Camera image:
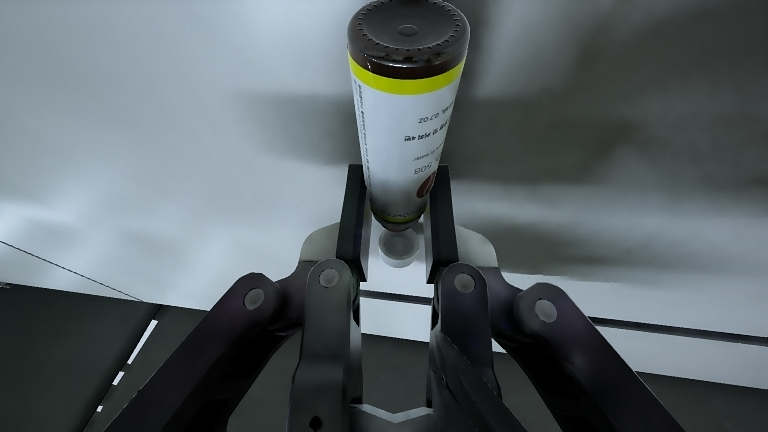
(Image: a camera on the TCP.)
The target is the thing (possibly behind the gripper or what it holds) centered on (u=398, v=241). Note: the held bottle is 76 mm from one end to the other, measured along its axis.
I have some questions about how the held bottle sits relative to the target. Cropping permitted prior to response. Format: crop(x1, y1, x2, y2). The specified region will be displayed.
crop(280, 90, 500, 310)
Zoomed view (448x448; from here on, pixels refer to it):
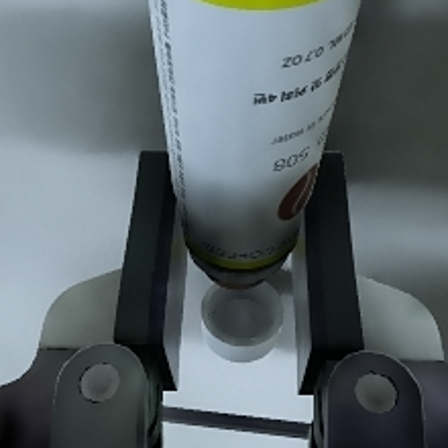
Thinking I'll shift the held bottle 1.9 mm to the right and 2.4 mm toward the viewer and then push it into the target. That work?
No. That move goes the wrong way. Swing the held bottle's tail end 7 deg away from the viewer, pivoting on its leading end. Shift the held bottle 1.9 mm to the right and 2.4 mm away from the viewer. Then push it straight in.
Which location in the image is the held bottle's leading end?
[237, 256]
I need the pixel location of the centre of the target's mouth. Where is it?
[242, 309]
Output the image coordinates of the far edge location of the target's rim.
[244, 280]
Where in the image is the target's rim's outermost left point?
[207, 306]
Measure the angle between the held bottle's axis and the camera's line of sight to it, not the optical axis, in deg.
29
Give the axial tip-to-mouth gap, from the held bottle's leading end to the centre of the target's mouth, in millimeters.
26.2
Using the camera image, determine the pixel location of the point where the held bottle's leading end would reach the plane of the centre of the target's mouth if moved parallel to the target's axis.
[234, 316]
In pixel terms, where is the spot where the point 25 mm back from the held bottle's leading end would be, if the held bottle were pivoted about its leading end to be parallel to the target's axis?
[242, 174]
